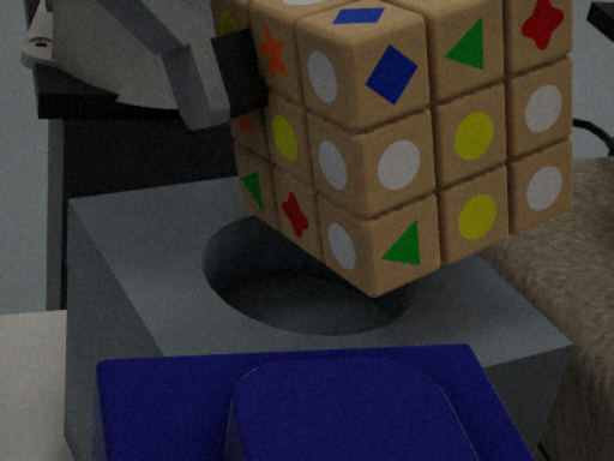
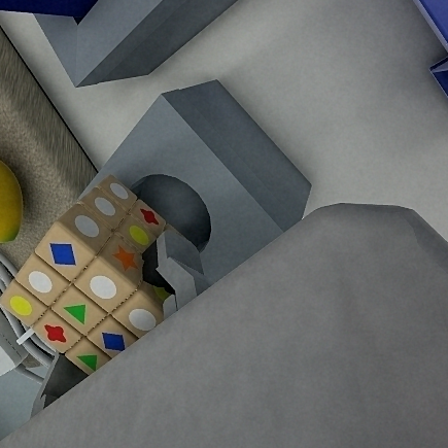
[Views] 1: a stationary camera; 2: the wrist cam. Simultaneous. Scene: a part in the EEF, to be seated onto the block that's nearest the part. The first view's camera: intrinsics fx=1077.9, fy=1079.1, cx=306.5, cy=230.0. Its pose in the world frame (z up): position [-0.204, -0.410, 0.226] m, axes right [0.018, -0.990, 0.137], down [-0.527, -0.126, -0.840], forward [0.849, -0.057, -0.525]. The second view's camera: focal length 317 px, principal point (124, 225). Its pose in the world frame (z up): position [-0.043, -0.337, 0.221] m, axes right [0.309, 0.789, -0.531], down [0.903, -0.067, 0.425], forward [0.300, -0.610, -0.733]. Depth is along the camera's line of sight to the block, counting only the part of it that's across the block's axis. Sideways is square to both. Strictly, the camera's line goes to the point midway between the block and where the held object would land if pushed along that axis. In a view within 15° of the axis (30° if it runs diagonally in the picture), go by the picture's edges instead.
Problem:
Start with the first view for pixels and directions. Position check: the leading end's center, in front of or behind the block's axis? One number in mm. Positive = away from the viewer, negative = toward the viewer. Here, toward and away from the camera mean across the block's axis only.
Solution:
+6.5

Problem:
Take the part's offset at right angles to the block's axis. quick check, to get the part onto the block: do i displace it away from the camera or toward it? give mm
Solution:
toward the camera, 6.5 mm

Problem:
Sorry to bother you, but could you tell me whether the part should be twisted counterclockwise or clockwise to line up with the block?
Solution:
Clockwise

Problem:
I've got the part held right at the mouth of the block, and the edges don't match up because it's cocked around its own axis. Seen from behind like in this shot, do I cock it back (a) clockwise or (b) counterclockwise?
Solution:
a

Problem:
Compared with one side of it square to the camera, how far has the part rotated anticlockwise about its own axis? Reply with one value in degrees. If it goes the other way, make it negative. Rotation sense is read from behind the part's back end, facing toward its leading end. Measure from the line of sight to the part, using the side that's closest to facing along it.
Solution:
+34

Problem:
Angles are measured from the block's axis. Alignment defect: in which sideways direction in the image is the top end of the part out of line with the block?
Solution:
Left

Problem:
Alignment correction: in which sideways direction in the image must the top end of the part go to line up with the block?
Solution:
Right
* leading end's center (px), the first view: (401, 210)
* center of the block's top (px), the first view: (310, 268)
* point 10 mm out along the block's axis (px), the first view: (315, 233)
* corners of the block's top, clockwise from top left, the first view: (67, 198), (374, 157), (575, 345), (211, 437)
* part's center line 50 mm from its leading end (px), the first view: (385, 7)
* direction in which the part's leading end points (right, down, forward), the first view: [0.11, 0.87, 0.48]
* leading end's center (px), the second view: (121, 242)
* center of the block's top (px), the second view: (164, 220)
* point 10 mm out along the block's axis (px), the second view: (155, 228)
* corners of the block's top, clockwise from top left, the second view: (161, 92), (296, 246), (166, 310), (73, 202)
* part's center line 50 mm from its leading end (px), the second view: (84, 300)
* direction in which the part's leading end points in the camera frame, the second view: [0.30, -0.44, 0.85]
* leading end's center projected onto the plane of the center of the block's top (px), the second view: (137, 229)
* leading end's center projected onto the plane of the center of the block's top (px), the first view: (389, 269)

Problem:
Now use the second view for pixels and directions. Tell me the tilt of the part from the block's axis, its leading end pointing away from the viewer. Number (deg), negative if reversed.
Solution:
+11

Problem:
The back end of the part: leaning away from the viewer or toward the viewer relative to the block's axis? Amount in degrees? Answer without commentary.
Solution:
toward, 11°

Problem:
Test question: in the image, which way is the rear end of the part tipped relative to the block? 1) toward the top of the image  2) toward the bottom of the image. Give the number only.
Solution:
2

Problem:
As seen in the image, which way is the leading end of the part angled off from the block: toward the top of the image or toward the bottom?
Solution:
top
